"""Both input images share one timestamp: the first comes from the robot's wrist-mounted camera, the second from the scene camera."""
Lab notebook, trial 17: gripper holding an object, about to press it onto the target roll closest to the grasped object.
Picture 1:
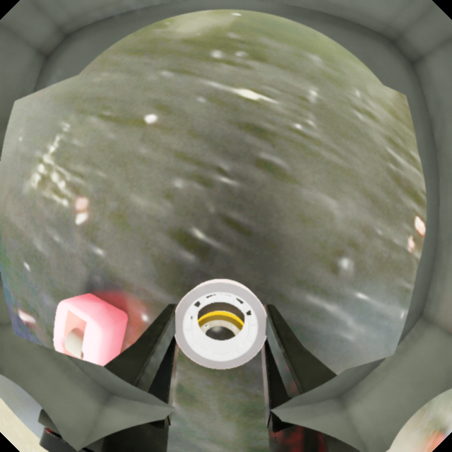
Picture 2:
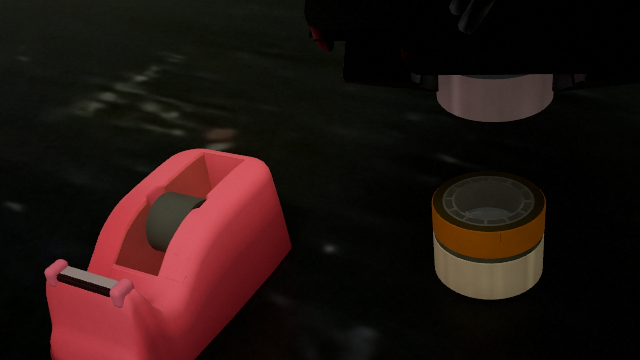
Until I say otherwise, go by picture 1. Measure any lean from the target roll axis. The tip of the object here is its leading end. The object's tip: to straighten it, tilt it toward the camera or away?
Away, by 2°.
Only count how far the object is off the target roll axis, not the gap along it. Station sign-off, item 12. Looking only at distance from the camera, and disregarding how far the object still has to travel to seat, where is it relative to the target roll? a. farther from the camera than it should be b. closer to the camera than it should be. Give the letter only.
b
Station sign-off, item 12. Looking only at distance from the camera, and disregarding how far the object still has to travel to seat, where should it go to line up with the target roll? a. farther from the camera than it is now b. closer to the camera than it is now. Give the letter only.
a
